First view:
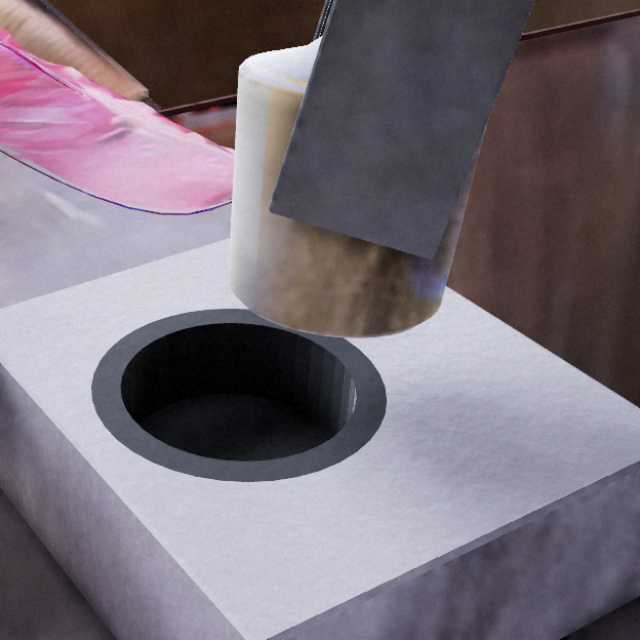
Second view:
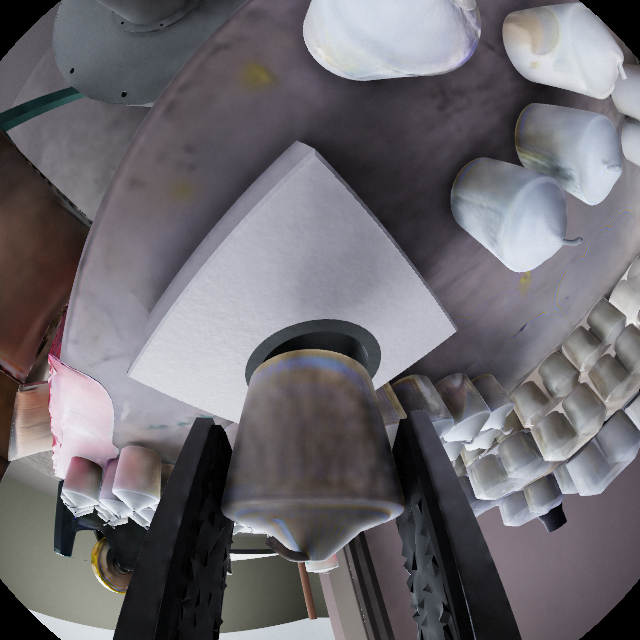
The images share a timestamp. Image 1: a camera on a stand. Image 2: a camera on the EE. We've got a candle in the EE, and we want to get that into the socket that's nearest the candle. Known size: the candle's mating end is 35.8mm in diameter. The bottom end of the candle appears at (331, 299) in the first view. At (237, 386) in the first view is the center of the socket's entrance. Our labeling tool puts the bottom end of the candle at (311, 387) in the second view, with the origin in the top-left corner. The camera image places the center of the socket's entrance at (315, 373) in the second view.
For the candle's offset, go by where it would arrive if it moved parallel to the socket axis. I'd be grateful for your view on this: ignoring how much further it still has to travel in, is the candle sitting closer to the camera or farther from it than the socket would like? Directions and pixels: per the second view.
closer
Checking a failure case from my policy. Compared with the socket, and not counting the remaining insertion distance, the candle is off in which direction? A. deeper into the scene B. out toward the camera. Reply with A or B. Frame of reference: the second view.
B
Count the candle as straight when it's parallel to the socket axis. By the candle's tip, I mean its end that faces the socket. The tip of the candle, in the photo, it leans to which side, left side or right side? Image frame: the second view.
right
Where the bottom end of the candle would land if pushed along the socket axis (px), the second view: (302, 346)
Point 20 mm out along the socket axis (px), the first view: (242, 285)
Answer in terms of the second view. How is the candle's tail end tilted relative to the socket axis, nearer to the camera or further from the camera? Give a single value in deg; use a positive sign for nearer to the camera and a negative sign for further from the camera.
+3
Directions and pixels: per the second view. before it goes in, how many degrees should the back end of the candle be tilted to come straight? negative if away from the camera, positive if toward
-3°
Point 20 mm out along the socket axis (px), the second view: (326, 420)
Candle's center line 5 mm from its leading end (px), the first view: (335, 271)
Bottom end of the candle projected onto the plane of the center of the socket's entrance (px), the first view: (324, 381)
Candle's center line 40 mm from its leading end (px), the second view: (313, 533)
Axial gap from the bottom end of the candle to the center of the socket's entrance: 16.5 mm
